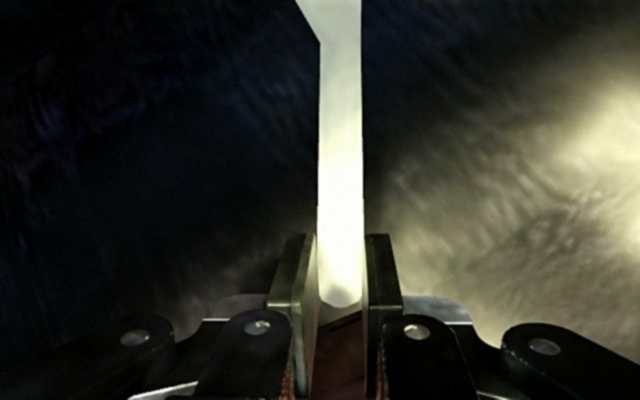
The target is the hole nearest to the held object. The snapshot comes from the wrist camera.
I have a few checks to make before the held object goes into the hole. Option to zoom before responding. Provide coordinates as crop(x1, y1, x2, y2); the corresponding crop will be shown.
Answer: crop(190, 130, 410, 350)
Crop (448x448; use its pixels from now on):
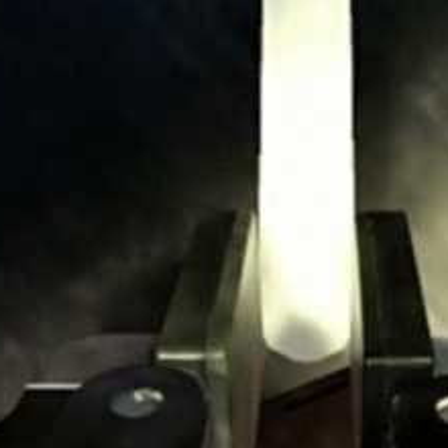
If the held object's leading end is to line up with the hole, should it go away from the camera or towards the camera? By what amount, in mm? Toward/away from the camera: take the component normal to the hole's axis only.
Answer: 0 mm
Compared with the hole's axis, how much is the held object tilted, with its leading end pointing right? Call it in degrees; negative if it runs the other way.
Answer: -22
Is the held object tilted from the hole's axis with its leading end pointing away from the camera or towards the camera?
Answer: away
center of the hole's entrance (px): (323, 393)
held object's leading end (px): (308, 358)
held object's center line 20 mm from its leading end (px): (304, 222)
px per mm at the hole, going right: 7.4
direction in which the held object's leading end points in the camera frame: [0.04, 0.94, 0.33]
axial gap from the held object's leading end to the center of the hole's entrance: 6 mm
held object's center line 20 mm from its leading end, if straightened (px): (242, 233)
